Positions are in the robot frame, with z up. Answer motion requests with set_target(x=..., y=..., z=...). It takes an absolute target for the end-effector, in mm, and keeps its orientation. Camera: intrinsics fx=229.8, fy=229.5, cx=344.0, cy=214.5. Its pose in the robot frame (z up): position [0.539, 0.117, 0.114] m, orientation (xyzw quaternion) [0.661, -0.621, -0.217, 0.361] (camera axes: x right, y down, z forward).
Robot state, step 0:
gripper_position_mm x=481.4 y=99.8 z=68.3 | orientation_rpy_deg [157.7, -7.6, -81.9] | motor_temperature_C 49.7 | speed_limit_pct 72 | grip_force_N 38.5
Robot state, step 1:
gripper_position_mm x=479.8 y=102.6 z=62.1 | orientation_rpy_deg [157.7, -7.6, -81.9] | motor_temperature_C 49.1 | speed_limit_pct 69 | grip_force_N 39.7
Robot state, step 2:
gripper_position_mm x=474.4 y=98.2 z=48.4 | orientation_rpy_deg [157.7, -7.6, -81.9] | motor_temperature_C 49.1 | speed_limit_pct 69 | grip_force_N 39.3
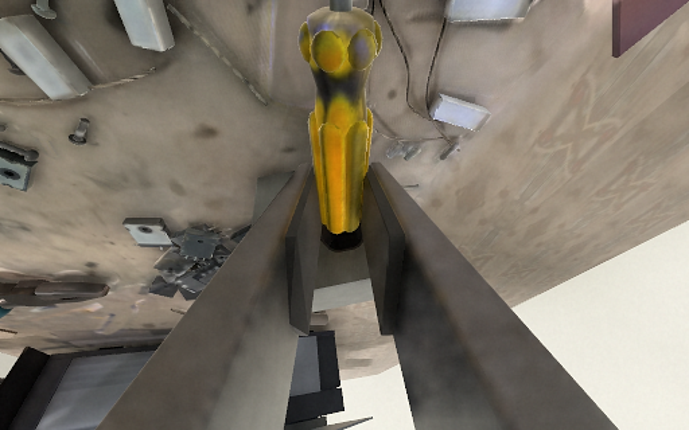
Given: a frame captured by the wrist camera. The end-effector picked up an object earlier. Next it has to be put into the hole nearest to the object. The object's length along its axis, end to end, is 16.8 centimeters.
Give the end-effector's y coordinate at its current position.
98.2 mm
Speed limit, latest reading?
69%
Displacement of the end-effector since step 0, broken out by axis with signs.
x=-7.0 y=-1.6 z=-19.9
